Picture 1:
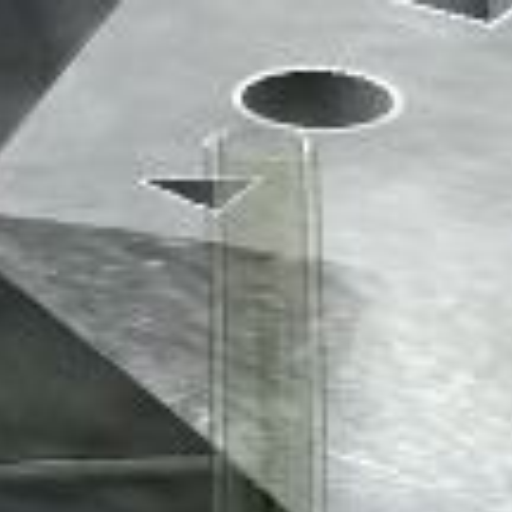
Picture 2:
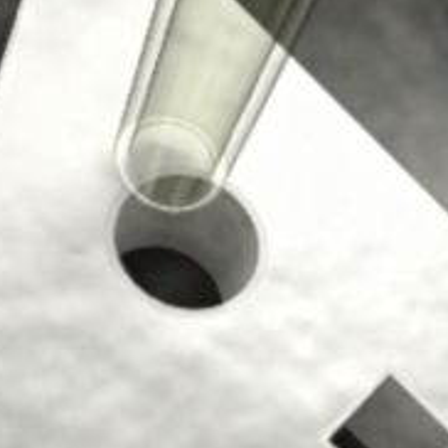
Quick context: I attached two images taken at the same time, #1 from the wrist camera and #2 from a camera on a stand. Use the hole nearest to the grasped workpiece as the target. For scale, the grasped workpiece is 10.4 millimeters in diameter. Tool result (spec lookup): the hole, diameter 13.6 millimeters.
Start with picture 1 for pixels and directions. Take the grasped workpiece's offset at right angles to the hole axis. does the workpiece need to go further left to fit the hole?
no

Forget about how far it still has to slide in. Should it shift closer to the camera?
Yes

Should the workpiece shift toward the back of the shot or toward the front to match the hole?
Toward the front

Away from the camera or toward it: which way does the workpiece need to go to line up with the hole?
toward
